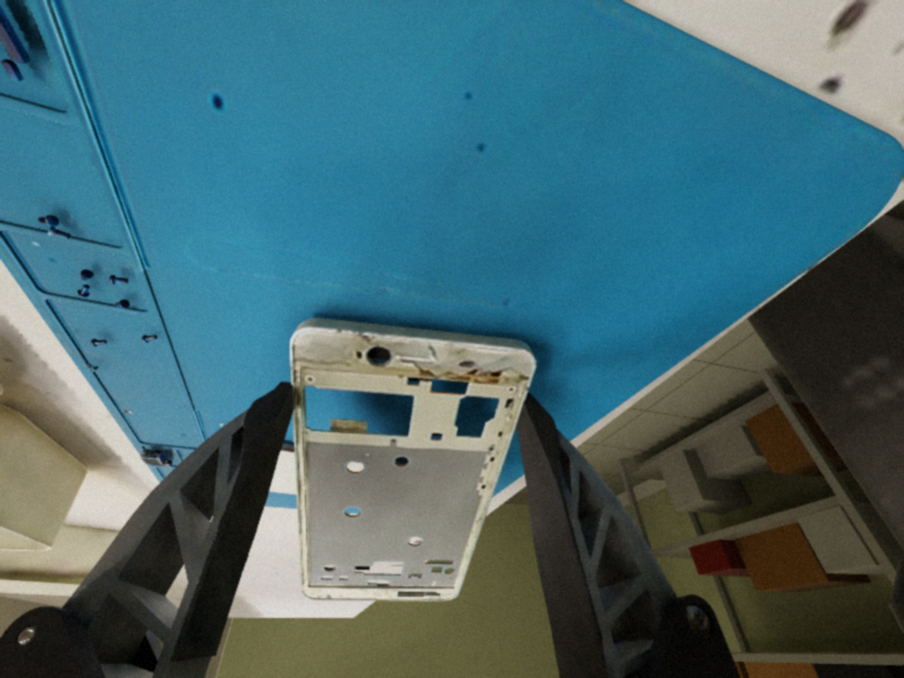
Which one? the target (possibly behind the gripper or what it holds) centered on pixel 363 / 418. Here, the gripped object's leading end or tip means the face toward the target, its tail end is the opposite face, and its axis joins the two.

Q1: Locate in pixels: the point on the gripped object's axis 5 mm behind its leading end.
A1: [397, 500]
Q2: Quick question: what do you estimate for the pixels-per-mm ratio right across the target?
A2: 2.3
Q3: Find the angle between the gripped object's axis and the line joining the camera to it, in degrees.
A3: 52°
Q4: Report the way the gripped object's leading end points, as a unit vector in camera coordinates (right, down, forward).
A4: [-0.08, -0.50, 0.86]
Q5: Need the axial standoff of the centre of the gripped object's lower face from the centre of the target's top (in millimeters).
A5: 29.0 mm
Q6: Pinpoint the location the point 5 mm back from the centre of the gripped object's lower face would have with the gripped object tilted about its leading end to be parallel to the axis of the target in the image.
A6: [396, 502]
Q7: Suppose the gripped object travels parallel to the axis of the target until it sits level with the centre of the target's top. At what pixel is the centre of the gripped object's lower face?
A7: [402, 422]
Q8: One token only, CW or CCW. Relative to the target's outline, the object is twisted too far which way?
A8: CCW
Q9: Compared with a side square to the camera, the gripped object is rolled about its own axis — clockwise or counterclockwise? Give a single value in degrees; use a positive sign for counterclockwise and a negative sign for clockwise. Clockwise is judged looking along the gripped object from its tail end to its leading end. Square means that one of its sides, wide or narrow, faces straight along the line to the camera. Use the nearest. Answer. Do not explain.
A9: -4
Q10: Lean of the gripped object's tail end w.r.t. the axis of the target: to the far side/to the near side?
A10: Near side
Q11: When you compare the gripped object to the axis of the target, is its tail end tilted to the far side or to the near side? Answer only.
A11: Near side
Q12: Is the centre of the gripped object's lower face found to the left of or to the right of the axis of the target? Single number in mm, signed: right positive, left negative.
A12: +17.2
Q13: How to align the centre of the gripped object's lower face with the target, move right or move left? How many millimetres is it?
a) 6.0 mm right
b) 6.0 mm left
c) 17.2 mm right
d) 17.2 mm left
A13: d
